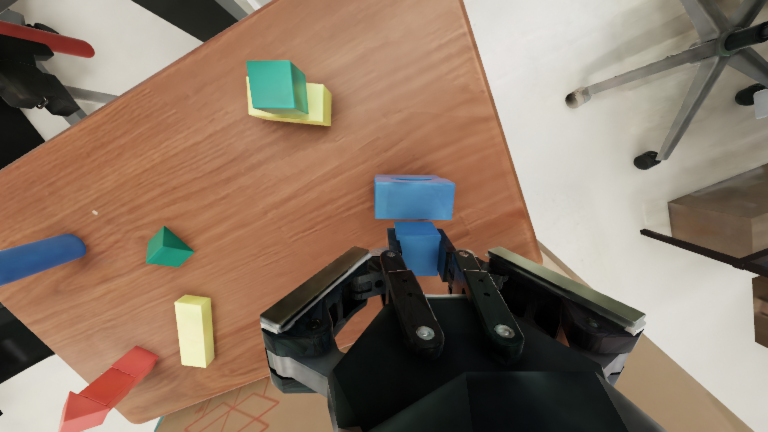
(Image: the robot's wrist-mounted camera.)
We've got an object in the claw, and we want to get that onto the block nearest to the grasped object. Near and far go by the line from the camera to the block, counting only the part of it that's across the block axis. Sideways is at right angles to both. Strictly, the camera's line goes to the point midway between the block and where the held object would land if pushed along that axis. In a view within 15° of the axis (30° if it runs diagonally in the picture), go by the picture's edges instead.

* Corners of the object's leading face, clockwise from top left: (393, 221), (431, 221), (429, 256), (393, 256)
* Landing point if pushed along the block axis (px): (411, 237)
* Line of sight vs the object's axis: 25°
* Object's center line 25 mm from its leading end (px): (417, 254)
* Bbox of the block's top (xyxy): [374, 181, 456, 220]

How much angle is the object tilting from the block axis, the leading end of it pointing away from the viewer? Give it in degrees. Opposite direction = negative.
-2

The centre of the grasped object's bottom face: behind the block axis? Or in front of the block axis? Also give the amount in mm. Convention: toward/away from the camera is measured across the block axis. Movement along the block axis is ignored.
Behind, 27 mm

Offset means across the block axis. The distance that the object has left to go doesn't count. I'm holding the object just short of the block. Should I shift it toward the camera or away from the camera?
I should shift it toward the camera.
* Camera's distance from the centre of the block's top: 17.9 cm
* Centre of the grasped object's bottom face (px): (412, 239)
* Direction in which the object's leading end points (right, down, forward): [-0.03, -0.31, 0.95]
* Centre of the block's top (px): (414, 201)

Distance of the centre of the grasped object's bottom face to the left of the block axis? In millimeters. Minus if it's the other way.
12

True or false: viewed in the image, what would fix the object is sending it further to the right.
True
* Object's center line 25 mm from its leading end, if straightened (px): (416, 253)
